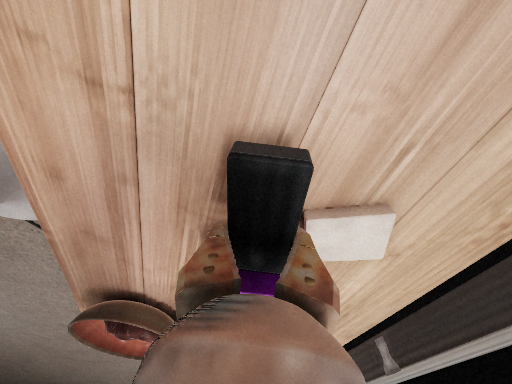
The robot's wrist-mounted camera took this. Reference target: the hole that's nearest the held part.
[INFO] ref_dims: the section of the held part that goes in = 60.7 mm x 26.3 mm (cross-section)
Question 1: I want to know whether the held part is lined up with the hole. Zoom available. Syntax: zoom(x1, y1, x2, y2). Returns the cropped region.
zoom(150, 110, 360, 320)
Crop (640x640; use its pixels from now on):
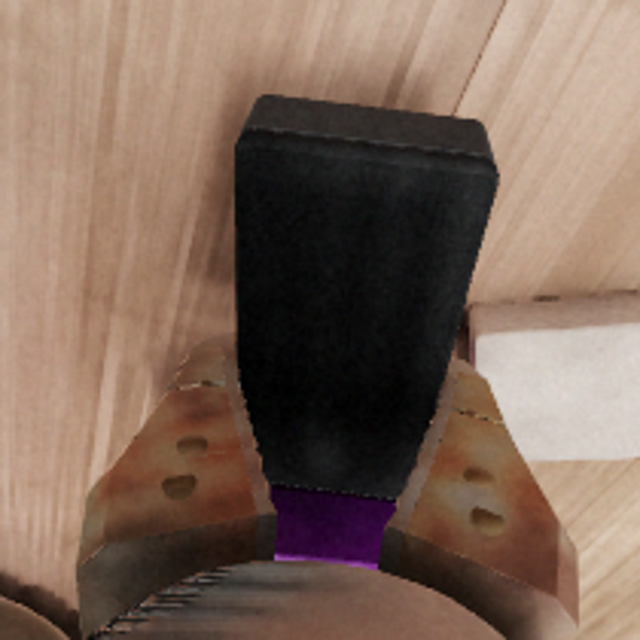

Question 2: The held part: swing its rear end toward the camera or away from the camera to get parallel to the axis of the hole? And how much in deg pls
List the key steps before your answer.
Leading end at (328, 460)
50 mm back along its center line: (341, 364)
If it were straight, that would be at (343, 362)
The difference has a component of 2.0 px toward the camera
At about 2.33 px/mm, that's 2.0 / 2.33 = 0.9 mm
Its rear end leans asin(0.9 / 50) = 1° that way, so its leading end points away from the camera
Answer: 1 deg away

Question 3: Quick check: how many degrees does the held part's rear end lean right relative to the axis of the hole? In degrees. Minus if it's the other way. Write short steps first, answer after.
Leading end at (328, 460)
50 mm back along its center line: (341, 364)
If it were straight, that would be at (343, 362)
The difference has a component of 1.5 px left
At about 3.21 px/mm, that's 1.5 / 3.21 = 0.5 mm
Its rear end leans asin(0.5 / 50) = 1° that way, so its leading end points right
Answer: -1

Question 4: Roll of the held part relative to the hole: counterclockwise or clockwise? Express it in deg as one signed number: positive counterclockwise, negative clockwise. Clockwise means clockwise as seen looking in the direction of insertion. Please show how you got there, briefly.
Across its leading end, its midline runs from (248, 450) to (408, 469)
Matched to the hole, that would run from (248, 451) to (408, 468)
So it's rolled about 1° clockwise
Answer: -1

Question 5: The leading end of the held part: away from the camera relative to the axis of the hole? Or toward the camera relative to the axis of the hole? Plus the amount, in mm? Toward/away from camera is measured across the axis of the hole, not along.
3.0 mm toward
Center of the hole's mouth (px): (335, 461)
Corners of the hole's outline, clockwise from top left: (257, 422), (416, 440), (421, 505), (244, 485)
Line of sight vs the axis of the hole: 36 deg
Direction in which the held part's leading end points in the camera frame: [-0.08, 0.80, 0.60]
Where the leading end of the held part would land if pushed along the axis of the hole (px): (327, 467)
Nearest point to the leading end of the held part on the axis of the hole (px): (336, 454)
